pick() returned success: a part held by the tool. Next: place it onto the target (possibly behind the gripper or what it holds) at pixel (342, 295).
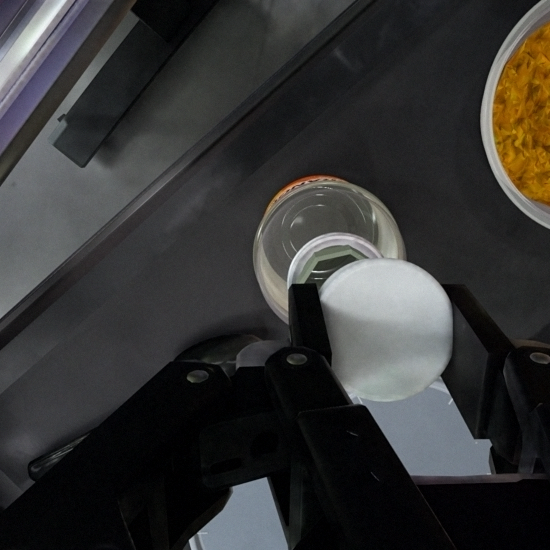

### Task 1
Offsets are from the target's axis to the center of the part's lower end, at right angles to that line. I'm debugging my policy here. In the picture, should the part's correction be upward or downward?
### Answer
Downward
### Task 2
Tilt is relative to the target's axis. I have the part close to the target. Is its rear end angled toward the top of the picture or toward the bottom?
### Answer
Top
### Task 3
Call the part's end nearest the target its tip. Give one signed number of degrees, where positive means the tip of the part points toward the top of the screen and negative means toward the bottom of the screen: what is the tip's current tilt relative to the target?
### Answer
-12
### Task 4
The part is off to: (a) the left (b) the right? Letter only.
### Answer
b
